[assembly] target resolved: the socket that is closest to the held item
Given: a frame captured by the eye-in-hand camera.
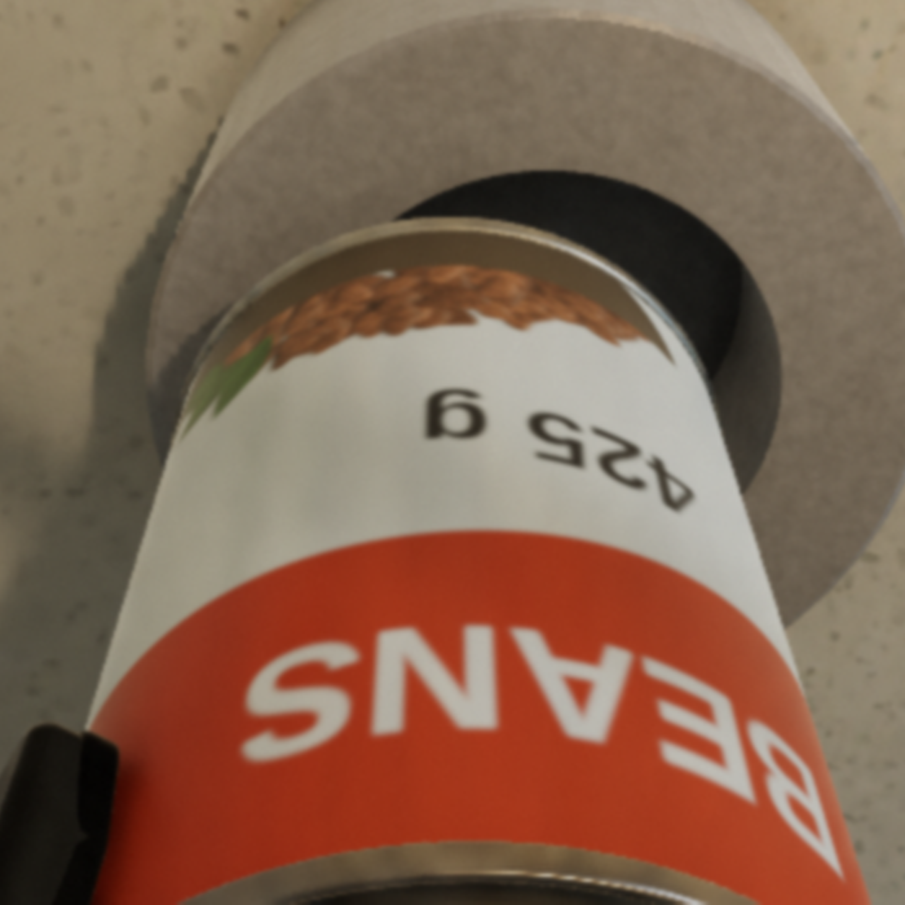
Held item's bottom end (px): (449, 469)
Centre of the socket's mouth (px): (543, 396)
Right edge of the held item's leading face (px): (721, 453)
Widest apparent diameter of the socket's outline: 479 px
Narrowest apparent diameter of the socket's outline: 423 px
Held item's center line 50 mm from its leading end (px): (451, 708)
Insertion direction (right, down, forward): [-0.05, -0.40, 0.91]
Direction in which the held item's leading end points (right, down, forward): [-0.05, -0.41, 0.91]

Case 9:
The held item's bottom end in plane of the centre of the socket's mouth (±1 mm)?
No
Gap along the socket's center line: 33.4 mm
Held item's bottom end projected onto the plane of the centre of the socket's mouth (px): (450, 360)
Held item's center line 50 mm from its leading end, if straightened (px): (448, 704)

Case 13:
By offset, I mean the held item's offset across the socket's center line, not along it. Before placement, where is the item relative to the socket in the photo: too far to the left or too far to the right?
It's too far to the left.

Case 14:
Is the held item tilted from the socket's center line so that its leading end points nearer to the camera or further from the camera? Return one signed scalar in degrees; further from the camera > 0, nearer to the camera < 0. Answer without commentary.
-0.5

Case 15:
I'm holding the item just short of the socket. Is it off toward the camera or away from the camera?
It's off toward the camera.
